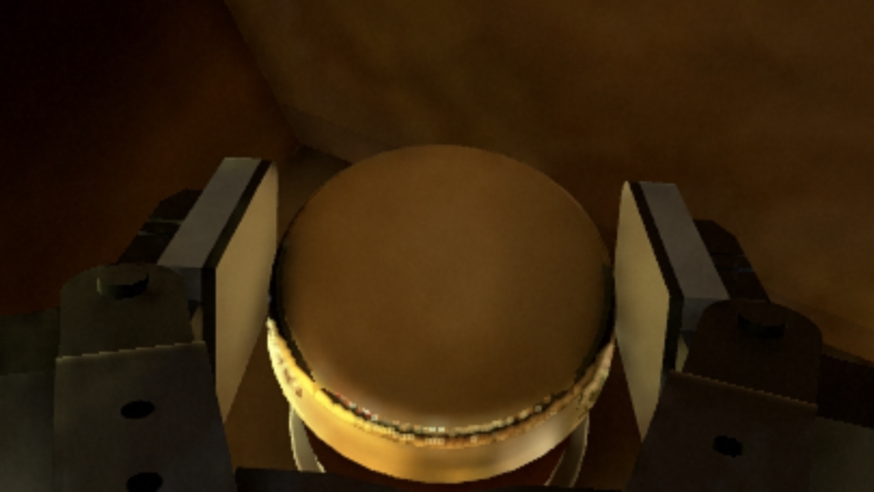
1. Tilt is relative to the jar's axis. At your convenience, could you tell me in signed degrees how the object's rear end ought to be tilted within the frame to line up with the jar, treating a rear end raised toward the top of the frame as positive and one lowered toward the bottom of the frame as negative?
-15°

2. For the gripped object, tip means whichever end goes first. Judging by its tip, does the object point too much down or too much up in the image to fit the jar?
down

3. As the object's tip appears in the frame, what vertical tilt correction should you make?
Tip tilted up

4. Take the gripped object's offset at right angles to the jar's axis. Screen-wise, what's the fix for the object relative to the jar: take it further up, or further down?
Take it further down on the screen.

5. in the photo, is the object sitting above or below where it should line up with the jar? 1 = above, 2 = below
1

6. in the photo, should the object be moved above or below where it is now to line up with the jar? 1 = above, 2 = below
2
